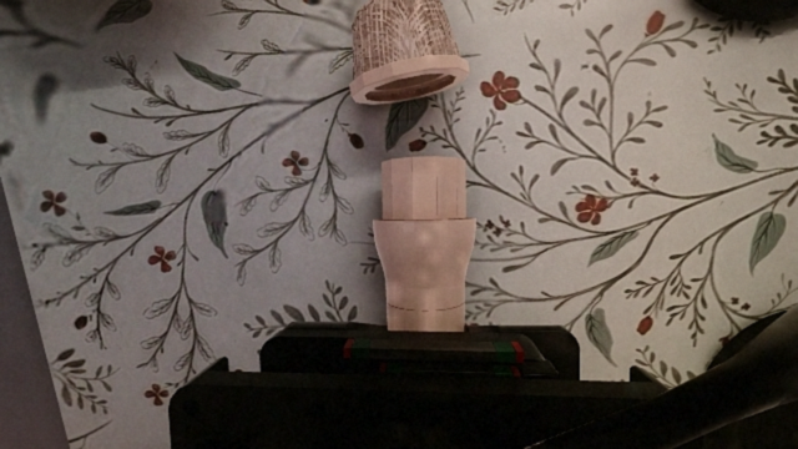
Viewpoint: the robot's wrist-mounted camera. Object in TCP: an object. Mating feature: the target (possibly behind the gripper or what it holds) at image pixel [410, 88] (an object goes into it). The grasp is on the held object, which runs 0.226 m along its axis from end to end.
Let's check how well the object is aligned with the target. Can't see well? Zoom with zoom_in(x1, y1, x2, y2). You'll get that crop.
zoom_in(220, 10, 620, 410)
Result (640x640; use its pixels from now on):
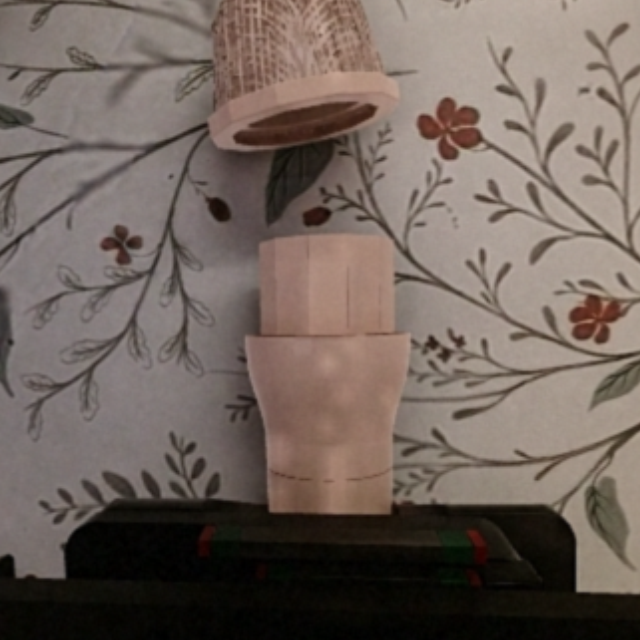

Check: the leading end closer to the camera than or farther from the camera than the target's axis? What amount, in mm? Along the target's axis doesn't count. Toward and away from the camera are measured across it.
Unclear from this view: somewhere between 6.0 mm closer and 5.0 mm farther. A closer look or another angle would help.

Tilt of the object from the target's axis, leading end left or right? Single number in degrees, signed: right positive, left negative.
9

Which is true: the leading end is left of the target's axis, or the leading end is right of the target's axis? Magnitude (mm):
right, 0.1 mm

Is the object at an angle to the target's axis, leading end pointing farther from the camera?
yes

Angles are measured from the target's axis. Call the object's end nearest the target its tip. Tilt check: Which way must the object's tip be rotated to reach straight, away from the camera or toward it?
The tip must be rotated 7° toward the camera.

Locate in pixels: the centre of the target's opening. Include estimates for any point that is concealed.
[304, 125]

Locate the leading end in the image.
[325, 243]

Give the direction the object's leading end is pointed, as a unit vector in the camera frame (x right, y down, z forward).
[-0.02, -1.00, -0.04]

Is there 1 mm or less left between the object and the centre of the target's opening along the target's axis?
no

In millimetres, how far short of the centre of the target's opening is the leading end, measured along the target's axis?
31.9 mm

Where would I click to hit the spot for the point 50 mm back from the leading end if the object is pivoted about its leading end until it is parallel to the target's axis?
[355, 416]

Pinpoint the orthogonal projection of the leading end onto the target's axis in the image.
[325, 243]

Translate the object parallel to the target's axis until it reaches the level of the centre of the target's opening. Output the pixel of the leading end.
[305, 125]
